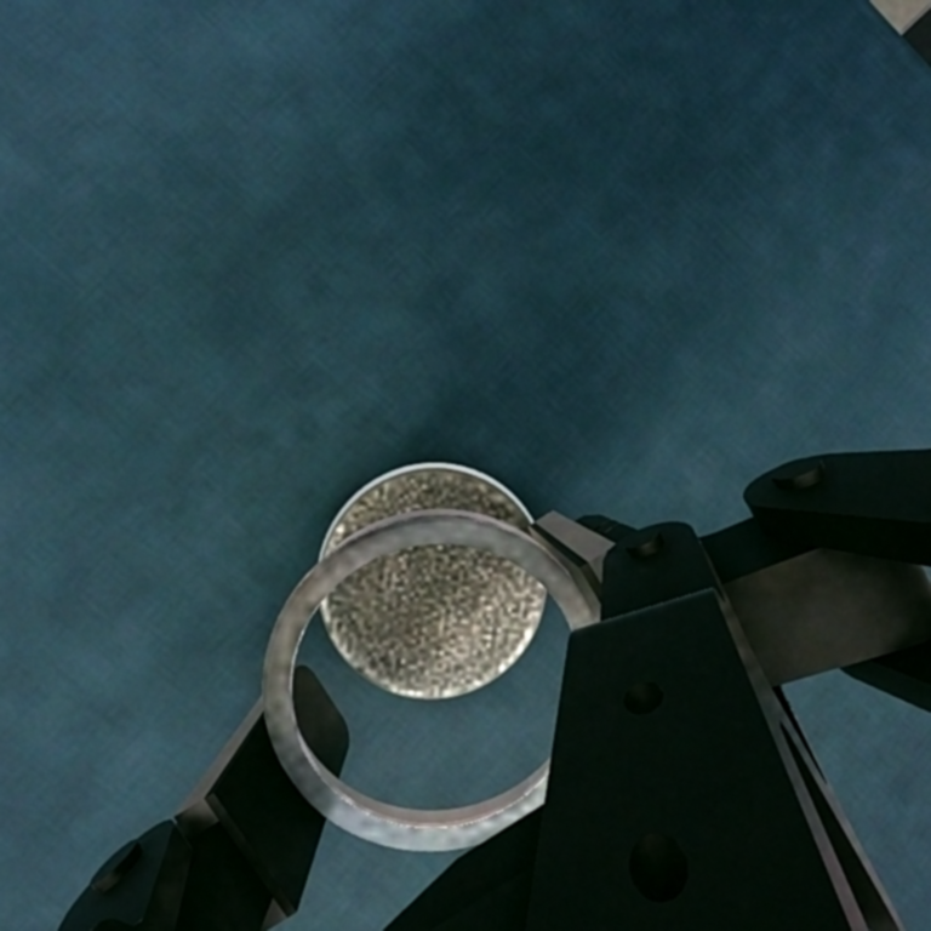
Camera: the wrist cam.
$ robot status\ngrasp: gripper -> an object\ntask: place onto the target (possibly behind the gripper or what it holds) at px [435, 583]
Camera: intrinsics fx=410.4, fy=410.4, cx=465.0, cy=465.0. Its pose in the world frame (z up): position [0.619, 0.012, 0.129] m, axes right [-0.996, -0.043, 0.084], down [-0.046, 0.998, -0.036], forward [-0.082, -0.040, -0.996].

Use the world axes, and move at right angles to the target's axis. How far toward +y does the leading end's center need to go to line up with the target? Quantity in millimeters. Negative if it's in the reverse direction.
-11.5
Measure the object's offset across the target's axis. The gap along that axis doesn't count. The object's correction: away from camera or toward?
Toward the camera.
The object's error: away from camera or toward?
Away from the camera.
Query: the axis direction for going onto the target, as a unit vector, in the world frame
[0.00, 0.00, -1.00]
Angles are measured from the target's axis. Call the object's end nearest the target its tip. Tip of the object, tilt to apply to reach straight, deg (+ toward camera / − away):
-5°
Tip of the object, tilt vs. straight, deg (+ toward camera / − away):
5°
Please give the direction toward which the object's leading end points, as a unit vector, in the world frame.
[-0.02, -0.09, -1.00]
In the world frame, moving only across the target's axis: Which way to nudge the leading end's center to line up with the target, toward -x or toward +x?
+x
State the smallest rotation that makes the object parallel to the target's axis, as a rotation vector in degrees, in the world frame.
[5, -1, 0]
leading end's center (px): (439, 664)
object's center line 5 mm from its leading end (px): (439, 679)
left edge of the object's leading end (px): (278, 676)
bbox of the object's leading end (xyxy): [277, 508, 593, 815]
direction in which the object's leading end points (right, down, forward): [-0.06, -0.05, 1.00]
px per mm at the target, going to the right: 4.1
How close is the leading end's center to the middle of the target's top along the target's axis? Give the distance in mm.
Unclear from nearly end-on: roughly 12 to 23 mm. A side view would help.
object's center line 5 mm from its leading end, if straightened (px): (439, 676)
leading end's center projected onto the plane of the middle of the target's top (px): (437, 632)
